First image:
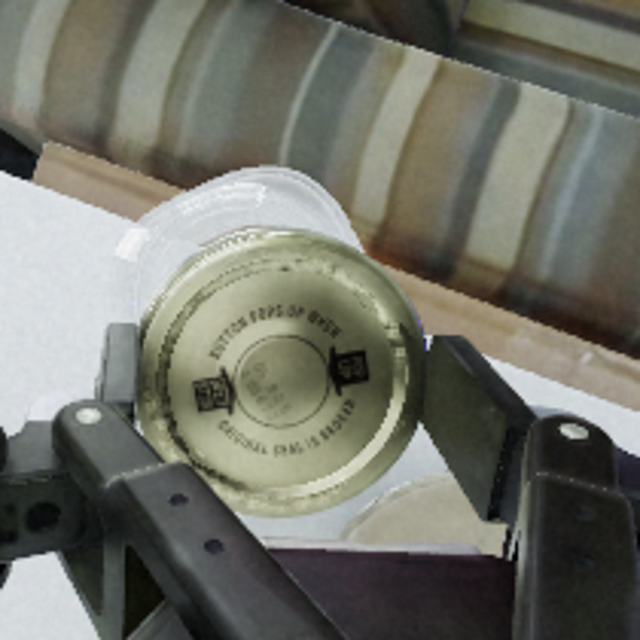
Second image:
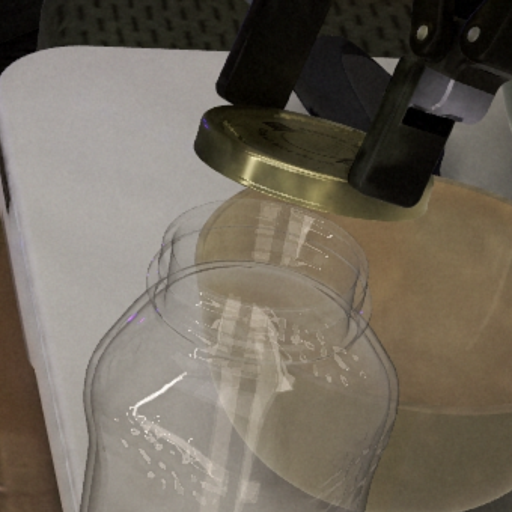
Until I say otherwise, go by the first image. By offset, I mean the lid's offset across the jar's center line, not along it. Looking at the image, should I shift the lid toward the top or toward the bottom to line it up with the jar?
Shift it toward the top of the image.

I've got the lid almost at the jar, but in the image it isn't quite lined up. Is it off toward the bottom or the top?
bottom

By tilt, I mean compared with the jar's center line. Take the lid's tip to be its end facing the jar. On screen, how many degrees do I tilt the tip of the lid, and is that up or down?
14°, down

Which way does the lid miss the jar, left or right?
right

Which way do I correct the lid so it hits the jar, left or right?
left

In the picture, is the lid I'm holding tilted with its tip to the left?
Yes
